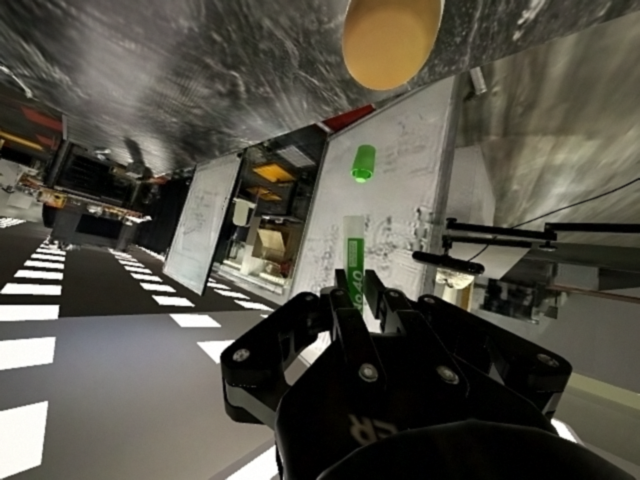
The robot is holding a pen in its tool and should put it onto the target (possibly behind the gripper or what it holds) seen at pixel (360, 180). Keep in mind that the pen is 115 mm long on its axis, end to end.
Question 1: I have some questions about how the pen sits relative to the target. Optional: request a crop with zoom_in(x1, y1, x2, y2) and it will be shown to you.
zoom_in(290, 140, 410, 260)
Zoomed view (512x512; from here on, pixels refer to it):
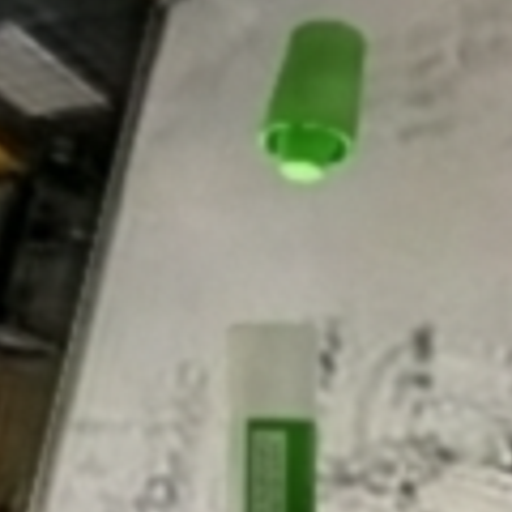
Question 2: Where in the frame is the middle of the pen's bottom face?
(272, 328)
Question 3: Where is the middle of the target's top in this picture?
(301, 172)
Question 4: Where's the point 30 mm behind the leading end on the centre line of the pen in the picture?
(270, 481)
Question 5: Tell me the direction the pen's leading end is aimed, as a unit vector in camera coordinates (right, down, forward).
[0.02, -1.00, 0.06]
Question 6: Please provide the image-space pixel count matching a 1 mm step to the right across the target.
5.1
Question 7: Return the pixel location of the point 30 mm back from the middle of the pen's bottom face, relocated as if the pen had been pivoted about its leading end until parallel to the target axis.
(241, 477)
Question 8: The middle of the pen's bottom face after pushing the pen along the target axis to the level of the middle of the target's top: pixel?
(304, 177)
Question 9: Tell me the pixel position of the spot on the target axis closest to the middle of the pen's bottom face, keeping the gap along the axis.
(269, 324)
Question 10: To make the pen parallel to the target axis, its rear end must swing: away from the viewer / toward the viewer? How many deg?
Toward, 5 degrees
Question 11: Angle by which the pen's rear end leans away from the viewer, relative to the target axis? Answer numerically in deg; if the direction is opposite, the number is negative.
5
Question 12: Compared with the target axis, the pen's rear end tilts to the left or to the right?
Right
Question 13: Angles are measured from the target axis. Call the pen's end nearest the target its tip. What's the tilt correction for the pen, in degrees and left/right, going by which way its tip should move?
11° right
